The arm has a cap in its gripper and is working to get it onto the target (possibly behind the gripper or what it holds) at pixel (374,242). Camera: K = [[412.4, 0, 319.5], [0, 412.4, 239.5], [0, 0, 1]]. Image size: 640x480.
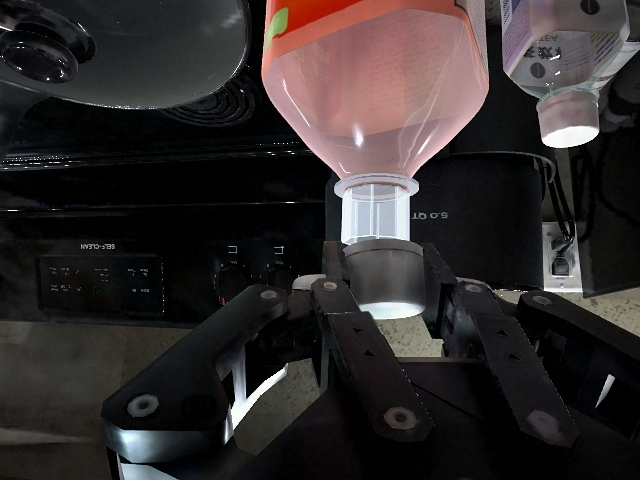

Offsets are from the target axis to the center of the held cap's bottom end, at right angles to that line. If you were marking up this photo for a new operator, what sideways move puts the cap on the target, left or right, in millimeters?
Left, 2.5 mm

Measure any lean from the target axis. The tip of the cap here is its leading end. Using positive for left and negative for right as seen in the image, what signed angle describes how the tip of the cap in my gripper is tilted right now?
4°

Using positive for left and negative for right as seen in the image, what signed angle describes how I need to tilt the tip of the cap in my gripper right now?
-4°

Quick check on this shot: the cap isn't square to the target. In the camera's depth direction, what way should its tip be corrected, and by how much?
Toward the camera, 11°

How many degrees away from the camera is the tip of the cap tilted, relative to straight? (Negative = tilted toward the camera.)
11°
